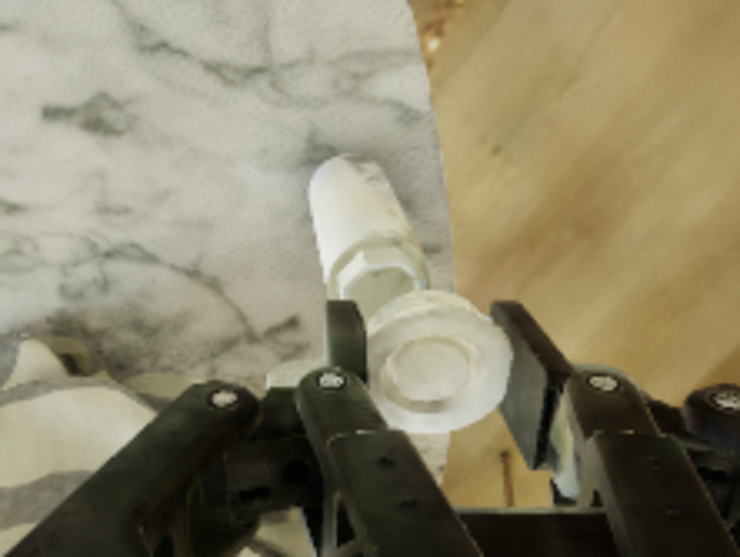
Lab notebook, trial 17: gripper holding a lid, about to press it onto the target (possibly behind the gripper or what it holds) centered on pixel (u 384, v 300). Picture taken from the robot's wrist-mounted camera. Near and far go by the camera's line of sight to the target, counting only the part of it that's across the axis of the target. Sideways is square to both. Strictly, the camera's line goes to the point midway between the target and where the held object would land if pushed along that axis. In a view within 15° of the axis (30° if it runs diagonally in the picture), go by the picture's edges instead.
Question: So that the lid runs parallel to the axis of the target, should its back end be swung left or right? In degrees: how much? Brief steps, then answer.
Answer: Leading end at (424, 340)
10 mm back along its center line: (430, 369)
If it were straight, that would be at (433, 365)
The difference has a component of 3.9 px left
At about 4.66 px/mm, that's 3.9 / 4.66 = 0.8 mm
Its back end leans asin(0.8 / 10) = 5° that way, so its leading end points right
Final answer: right, 5 deg
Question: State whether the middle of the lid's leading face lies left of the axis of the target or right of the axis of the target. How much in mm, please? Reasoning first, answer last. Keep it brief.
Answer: Leading end at (424, 340), target at (384, 300)
Gap along the axis ≈ 21.9 mm
Pushed straight on, it lands at (405, 294)
Its miss has a component of 21.9 px right
Scale that way ≈ 3.94 px/mm
Offset = 21.9 / 3.94 = 5.6 mm
Final answer: right, 5.6 mm
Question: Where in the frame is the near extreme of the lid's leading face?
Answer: (406, 293)
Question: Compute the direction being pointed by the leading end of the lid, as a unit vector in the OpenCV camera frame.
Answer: [0.01, -0.54, 0.84]
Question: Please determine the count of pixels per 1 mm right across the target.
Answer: 3.9
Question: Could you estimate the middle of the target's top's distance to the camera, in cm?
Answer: 18.7 cm
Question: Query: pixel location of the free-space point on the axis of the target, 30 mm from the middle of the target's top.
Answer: (407, 367)
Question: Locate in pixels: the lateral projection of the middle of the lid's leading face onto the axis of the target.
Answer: (400, 347)
